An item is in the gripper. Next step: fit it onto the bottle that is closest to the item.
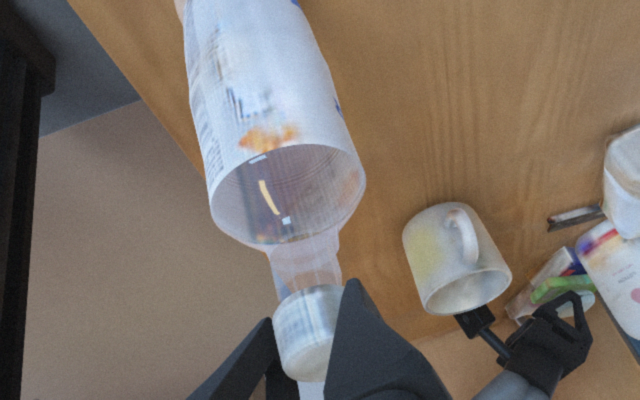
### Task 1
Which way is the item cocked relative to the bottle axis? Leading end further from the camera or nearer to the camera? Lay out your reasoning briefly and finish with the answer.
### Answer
If it were straight, the item would be seen about 65° from end-on
It's seen about 58° from end-on
Its rear end leans 65 - 58 = 7° nearer to the camera, so its leading end points further from the camera
Answer: Further
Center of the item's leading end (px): (315, 308)
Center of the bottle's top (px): (309, 287)
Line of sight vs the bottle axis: 63 deg
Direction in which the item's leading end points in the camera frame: [-0.23, -0.70, 0.67]
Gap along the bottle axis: 8.7 mm
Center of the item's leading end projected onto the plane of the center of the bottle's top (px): (309, 285)
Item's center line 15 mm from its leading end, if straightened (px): (327, 351)
